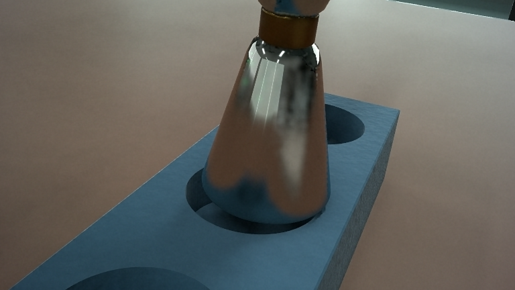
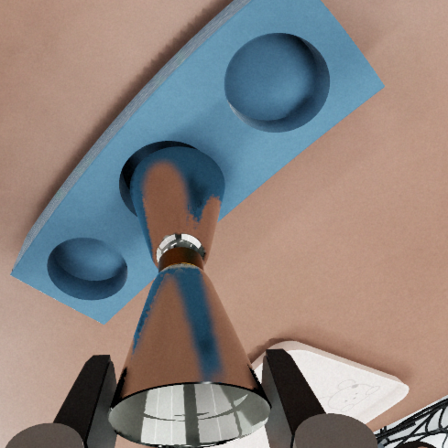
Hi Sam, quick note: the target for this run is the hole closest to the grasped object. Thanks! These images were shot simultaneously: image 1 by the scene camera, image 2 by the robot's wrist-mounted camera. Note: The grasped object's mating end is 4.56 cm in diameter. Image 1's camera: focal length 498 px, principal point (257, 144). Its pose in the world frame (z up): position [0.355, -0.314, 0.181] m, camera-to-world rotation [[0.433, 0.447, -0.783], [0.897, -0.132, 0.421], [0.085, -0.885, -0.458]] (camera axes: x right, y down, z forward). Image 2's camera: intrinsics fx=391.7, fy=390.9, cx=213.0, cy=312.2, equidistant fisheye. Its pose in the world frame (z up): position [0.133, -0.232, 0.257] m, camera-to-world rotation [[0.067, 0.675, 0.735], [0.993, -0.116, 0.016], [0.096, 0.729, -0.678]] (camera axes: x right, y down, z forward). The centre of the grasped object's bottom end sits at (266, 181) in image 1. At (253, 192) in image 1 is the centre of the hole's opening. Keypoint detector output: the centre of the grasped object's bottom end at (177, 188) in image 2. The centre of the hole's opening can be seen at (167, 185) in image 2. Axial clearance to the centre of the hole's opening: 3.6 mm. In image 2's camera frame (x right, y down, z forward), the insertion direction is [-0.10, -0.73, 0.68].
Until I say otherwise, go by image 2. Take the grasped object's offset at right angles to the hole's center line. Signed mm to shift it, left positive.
4.6 mm
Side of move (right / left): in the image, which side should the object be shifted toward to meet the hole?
Left
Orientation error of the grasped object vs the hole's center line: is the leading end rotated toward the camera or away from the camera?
Toward
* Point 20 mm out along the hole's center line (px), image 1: (258, 141)
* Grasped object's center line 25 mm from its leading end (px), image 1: (275, 119)
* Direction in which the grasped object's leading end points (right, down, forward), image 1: [-0.11, 0.85, 0.51]
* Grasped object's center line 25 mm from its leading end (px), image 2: (178, 219)
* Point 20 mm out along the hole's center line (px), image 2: (168, 206)
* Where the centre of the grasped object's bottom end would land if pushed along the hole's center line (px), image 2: (177, 184)
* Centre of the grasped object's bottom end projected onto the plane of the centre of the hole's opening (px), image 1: (265, 190)
